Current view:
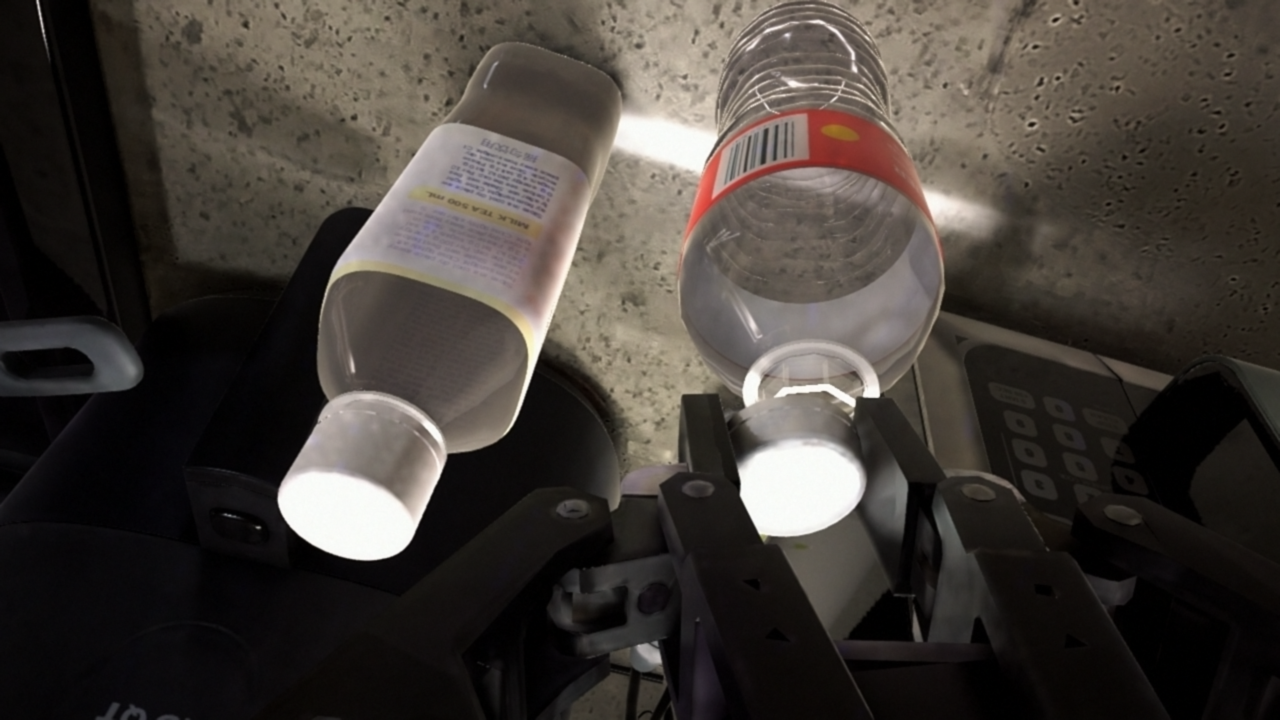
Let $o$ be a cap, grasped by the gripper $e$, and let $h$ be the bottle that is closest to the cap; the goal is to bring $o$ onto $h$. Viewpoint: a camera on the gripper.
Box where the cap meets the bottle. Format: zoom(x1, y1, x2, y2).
zoom(670, 290, 960, 580)
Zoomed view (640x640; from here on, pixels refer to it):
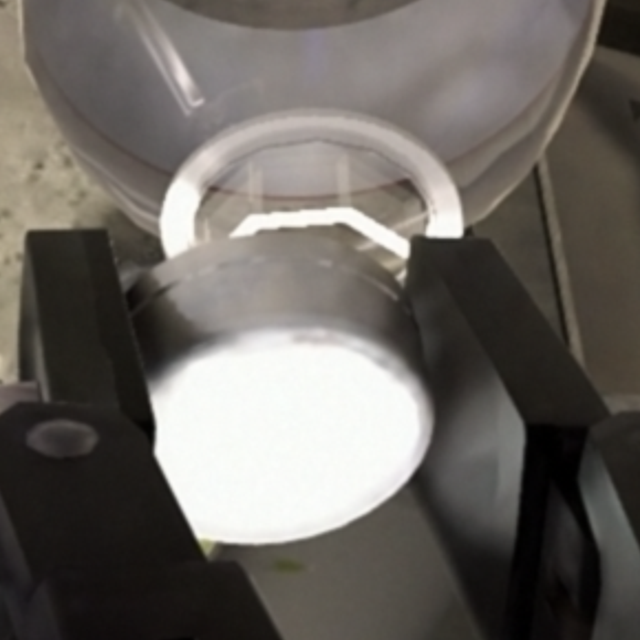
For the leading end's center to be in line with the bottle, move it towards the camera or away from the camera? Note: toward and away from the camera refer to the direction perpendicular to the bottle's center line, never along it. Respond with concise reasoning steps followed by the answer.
Leading end at [253, 348], bottle at [312, 299]
Gap along the axis ≈ 10.8 mm
Pushed straight on, it lands at [253, 265]
Its miss has a component of 34.3 px towards the camera
Scale that way ≈ 7.83 px/mm
Offset = 34.3 / 7.83 = 4.4 mm
Answer: Away
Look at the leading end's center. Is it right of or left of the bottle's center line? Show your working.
Leading end at [253, 348], bottle at [312, 299]
Gap along the axis ≈ 10.8 mm
Pushed straight on, it lands at [253, 265]
Its miss has a component of 58.0 px left
Scale that way ≈ 10.89 px/mm
Offset = 58.0 / 10.89 = 5.3 mm
Answer: Left
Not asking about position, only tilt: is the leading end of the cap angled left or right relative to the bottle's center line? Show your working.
Leading end at [253, 348]
10 mm back along its center line: [270, 432]
If it were straight, that would be at [254, 432]
The difference has a component of 16.5 px right
At about 12.02 px/mm, that's 16.5 / 12.02 = 1.4 mm
Its rear end leans asin(1.4 / 10) = 8° that way, so its leading end points left
Answer: Left
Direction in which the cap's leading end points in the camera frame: [-0.01, -0.63, 0.78]
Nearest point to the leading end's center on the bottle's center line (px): [315, 382]
